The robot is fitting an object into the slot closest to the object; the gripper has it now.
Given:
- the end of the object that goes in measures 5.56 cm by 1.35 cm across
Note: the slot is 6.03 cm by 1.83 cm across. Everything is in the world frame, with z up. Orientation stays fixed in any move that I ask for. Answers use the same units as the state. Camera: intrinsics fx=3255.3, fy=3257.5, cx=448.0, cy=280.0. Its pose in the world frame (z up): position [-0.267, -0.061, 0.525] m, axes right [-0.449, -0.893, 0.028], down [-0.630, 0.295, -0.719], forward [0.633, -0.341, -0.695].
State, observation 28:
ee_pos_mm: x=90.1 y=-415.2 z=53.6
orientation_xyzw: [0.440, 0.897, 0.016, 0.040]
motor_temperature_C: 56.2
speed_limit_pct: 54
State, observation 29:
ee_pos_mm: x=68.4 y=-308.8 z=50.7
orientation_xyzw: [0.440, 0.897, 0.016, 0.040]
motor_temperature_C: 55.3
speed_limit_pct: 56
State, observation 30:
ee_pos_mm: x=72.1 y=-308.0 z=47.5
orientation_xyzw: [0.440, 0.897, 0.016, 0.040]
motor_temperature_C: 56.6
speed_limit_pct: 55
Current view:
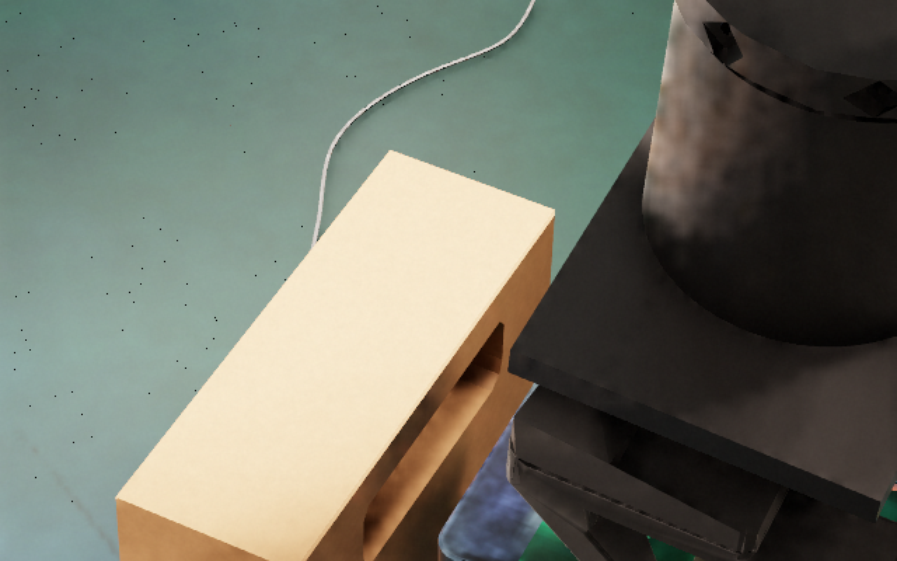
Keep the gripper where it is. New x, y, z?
x=72.1 y=-308.0 z=47.5
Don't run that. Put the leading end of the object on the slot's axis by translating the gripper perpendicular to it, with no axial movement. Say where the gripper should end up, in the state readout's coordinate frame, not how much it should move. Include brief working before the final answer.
Now at x=72.1 y=-308.0 z=47.5
Move by x=-1.1 y=1.6 z=2.6
x: 72.1 - 1.1 = 71.0
y: -308.0 + 1.6 = -306.4
z: 47.5 + 2.6 = 50.1
Final answer: x=71.0 y=-306.4 z=50.1
